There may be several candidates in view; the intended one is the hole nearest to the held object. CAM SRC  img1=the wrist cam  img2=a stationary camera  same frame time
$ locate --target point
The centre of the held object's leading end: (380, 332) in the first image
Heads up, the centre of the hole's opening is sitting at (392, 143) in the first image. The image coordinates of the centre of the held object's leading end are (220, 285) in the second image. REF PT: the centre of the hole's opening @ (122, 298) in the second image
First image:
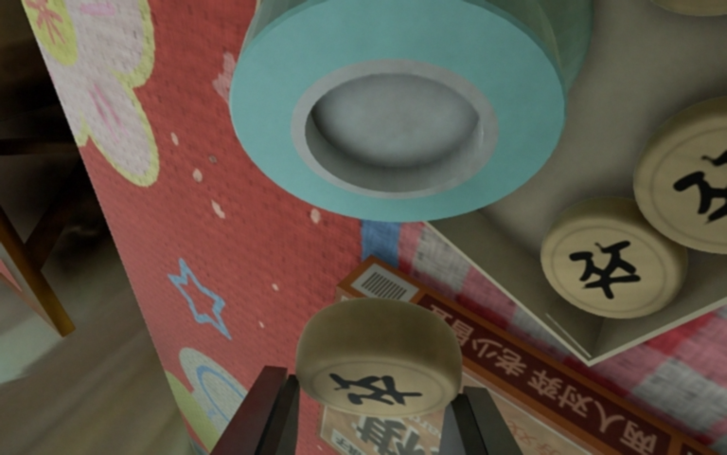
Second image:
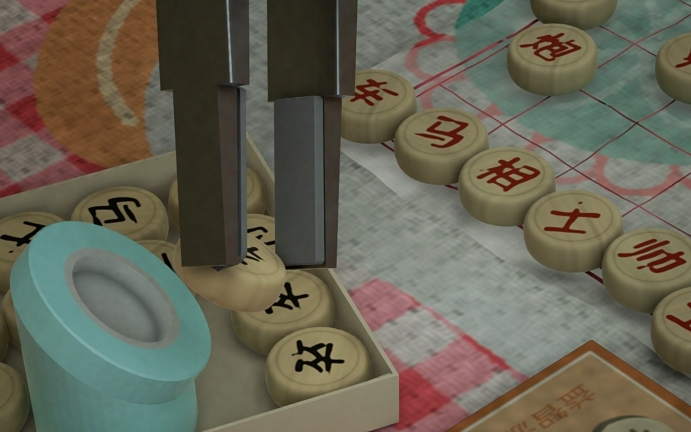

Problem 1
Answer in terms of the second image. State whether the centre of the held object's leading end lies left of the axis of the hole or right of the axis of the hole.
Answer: Right
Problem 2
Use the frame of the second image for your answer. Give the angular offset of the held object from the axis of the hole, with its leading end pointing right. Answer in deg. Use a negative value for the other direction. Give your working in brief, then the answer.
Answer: Leading end at (220, 285)
10 mm back along its center line: (236, 252)
If it were straight, that would be at (242, 258)
The difference has a component of 7.8 px left
At about 4.0 px/mm, that's 7.8 / 4.0 = 2.0 mm
Its back end leans asin(2.0 / 10) = 12° that way, so its leading end points right
=> 12
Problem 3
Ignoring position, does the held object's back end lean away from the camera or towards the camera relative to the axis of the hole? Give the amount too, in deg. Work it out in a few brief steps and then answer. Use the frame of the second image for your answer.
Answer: Leading end at (220, 285)
10 mm back along its center line: (236, 252)
If it were straight, that would be at (242, 258)
The difference has a component of 2.1 px away from the camera
At about 1.96 px/mm, that's 2.1 / 1.96 = 1.1 mm
Its back end leans asin(1.1 / 10) = 6° that way, so its leading end points towards the camera
=> Away, 6°
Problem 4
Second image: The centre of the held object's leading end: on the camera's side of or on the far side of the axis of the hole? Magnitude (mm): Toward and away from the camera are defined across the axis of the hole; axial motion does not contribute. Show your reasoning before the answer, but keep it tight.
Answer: The second image: leading end at (220, 285), hole at (122, 298)
The first image: leading end at (380, 332), hole at (392, 143)
Let g be the gap along the axis, d the offset away from the second image's camera, and s the offset to the right in the second image
s ≈ 17.4 mm
In the second image it looks 17.7 mm out along the axis: 0.85 g + 0.53 d - 0.01 s = 17.7
In the first image it looks -0.3 mm across the axis (right is positive): 0.86 d + 0.51 s = -0.3
Solving: g = 27.7 mm, d = -10.7 mm
=> Camera's side, 10.7 mm
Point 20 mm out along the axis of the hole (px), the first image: (386, 245)
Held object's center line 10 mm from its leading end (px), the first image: (376, 386)
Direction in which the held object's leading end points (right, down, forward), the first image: [0.09, -0.74, 0.67]
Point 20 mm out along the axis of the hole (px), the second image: (163, 246)
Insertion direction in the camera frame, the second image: [-0.57, 0.68, 0.45]
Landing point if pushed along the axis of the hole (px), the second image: (161, 357)
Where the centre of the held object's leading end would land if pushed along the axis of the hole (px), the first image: (387, 205)
